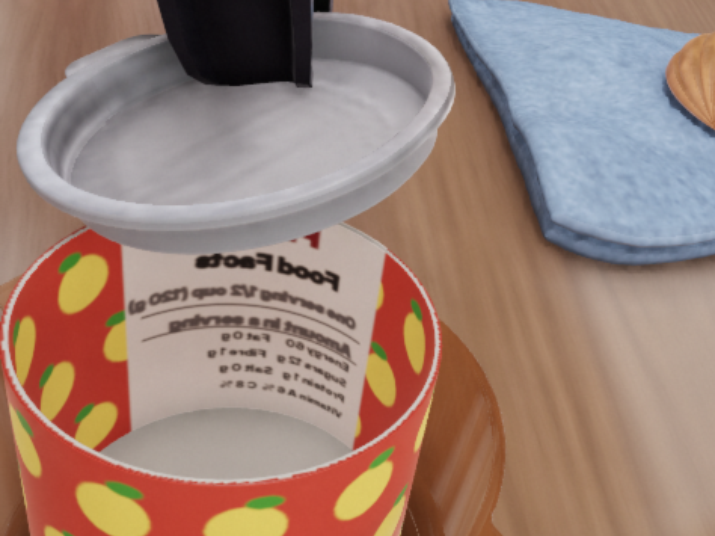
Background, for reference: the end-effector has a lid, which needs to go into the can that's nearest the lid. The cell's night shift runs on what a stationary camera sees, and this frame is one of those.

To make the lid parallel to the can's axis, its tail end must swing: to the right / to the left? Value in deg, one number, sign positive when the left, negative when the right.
-17
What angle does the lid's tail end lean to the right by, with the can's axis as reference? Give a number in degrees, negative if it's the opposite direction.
-17
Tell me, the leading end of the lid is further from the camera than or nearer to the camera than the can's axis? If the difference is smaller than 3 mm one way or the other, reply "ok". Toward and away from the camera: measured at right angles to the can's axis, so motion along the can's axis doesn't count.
further
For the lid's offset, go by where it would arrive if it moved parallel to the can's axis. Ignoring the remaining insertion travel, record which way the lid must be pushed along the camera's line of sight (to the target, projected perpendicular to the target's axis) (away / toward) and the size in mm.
Toward, 30.0 mm
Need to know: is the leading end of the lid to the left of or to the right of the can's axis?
right
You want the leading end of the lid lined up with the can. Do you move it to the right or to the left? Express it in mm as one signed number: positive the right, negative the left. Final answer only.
-1.9
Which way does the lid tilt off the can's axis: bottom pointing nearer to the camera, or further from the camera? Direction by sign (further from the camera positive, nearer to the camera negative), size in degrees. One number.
-4
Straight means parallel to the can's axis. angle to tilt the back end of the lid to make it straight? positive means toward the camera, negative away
+4°
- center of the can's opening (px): (237, 320)
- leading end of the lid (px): (259, 148)
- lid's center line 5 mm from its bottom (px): (251, 121)
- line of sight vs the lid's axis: 62°
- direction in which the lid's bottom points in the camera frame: [0.04, 0.76, 0.65]
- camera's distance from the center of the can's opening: 15.5 cm
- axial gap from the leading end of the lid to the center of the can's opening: 10.9 mm
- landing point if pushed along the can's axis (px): (255, 201)
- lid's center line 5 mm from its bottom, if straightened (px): (260, 122)
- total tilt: 17°
